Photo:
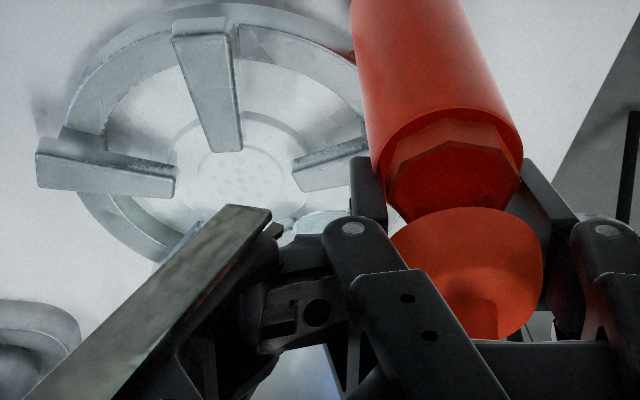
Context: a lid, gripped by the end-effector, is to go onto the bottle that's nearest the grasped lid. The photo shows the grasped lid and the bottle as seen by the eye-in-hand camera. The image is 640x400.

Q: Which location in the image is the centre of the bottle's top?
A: (452, 190)
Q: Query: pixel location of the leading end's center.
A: (456, 263)
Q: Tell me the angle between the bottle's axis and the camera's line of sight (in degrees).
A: 45°
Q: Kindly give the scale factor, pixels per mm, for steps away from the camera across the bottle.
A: 3.2
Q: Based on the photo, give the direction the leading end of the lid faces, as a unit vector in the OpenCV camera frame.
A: [-0.01, -0.70, 0.71]
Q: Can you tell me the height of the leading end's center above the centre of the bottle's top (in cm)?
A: 1.41 cm
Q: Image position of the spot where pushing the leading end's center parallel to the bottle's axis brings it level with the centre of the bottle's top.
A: (448, 216)
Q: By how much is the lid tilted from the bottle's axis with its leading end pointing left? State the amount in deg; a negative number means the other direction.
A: 1
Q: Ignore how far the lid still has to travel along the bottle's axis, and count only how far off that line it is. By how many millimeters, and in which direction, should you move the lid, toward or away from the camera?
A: 8.0 mm toward the camera
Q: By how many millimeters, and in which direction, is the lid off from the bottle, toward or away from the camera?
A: 8.0 mm away from the camera
